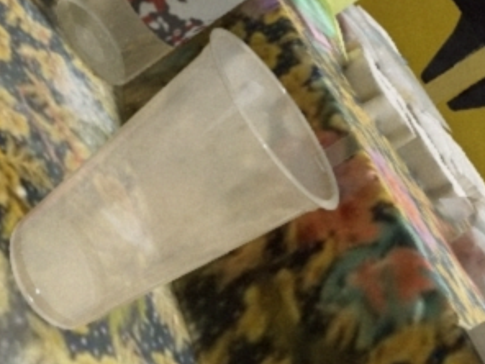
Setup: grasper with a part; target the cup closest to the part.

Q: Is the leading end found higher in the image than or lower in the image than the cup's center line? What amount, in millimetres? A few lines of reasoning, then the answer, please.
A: Leading end at x=319, y=164, cup at x=277, y=113
Gap along the axis ≈ 2.5 mm
Pushed straight in, it lands at x=313, y=168
Its miss has a component of 65.6 px down in the image
Scale that way ≈ 2.63 px/mm
Offset = 65.6 / 2.63 = 24.9 mm
So: 24.9 mm lower
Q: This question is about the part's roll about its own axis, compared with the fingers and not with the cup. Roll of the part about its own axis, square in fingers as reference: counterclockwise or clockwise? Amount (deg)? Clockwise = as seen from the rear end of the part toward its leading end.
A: Can't tell exactly from this view: probably between 8 deg clockwise and 33 deg counterclockwise. I'd look again from closer, or from another side.
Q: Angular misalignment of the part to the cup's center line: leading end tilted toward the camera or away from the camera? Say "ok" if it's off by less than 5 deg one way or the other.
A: away
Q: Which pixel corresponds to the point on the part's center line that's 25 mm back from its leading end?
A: x=365, y=135
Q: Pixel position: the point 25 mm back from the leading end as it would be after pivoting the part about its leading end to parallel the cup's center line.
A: x=372, y=127
